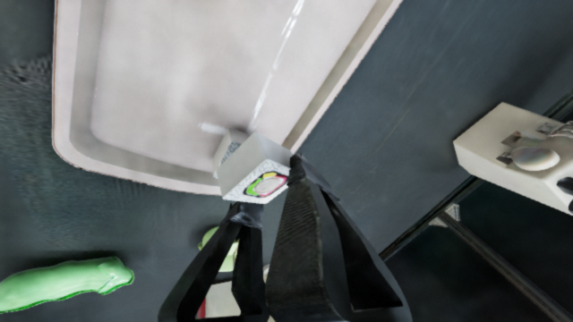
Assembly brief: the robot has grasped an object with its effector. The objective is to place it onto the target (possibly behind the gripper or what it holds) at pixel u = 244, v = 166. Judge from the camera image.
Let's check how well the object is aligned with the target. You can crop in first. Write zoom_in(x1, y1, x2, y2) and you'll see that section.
zoom_in(130, 40, 330, 240)
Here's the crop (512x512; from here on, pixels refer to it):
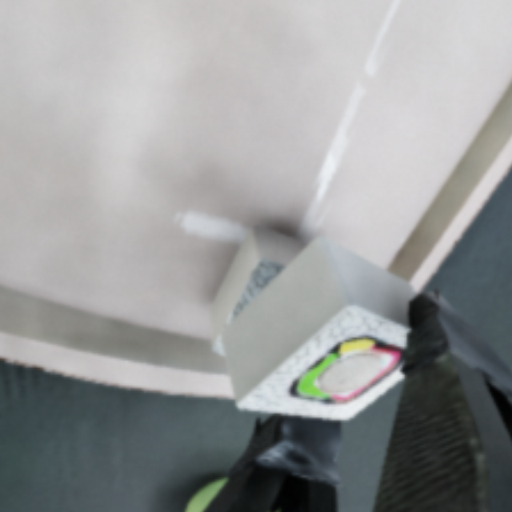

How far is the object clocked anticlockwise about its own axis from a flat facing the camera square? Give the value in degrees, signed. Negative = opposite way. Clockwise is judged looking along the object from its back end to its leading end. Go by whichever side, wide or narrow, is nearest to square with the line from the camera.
33

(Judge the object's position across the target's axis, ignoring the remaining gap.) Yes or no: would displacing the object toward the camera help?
No

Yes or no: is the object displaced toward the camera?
Yes

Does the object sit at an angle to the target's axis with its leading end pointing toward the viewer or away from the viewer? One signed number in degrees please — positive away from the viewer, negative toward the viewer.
-14

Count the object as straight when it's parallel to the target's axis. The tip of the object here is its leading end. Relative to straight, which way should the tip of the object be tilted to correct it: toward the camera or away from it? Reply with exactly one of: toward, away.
away

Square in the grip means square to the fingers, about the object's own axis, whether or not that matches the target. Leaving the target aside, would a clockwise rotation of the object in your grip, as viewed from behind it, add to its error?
Yes

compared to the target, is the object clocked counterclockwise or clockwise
clockwise

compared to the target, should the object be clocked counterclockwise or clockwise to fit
counterclockwise

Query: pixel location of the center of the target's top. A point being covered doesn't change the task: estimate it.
[292, 324]

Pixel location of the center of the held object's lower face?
[321, 306]

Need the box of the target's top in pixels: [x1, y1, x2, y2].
[209, 257, 371, 376]

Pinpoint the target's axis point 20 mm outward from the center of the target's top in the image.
[303, 368]

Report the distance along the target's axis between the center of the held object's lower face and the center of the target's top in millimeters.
19.9 mm

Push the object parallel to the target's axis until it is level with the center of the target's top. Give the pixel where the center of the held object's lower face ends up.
[307, 265]
